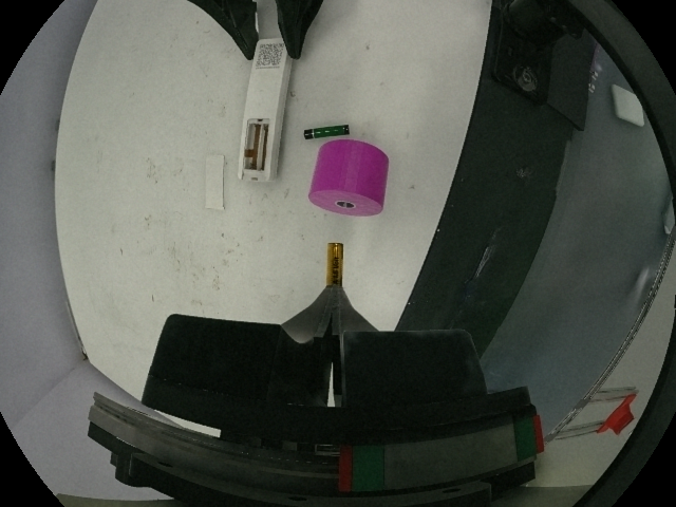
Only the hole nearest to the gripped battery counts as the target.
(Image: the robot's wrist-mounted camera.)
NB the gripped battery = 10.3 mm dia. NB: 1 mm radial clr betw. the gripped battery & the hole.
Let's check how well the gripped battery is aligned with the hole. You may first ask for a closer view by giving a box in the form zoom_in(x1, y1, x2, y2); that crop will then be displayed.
zoom_in(250, 140, 390, 280)
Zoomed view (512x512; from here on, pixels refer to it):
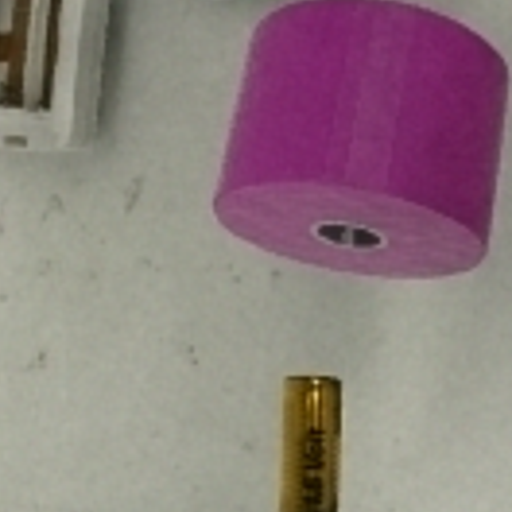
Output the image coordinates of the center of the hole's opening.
[349, 236]
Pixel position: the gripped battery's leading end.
[312, 377]
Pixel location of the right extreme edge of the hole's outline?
[381, 242]
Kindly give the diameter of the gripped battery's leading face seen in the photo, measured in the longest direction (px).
60 px
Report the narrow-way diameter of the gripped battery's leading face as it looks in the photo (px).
5 px
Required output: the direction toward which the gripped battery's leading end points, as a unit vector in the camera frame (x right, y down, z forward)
[0.03, -1.00, 0.05]
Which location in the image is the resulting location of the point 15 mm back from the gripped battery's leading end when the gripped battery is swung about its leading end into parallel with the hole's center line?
[297, 464]
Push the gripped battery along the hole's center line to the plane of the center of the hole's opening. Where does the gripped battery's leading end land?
[341, 218]
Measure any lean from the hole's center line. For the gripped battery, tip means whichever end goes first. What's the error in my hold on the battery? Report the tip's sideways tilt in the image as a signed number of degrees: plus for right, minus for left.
-8°
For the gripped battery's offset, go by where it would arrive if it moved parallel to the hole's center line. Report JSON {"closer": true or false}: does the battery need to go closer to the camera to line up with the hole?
{"closer": false}
